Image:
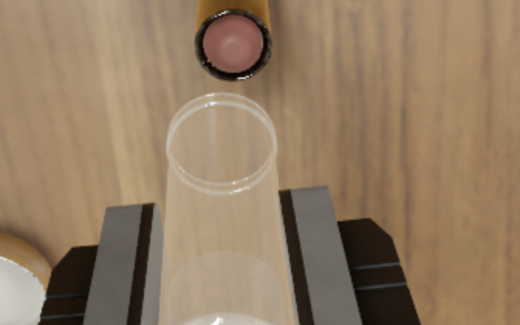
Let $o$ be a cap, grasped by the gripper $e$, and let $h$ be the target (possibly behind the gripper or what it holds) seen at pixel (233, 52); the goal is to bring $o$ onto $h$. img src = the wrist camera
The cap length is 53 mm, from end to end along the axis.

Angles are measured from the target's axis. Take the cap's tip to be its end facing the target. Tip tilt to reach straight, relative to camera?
5° away from the camera.

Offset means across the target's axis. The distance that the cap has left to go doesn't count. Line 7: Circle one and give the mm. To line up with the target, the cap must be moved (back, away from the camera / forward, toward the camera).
Forward, toward the camera, 4.3 mm

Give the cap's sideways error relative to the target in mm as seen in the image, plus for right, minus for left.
-2.2 mm

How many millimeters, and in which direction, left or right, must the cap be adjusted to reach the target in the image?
2.2 mm, right

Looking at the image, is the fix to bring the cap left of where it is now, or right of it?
The fix is to bring it right.
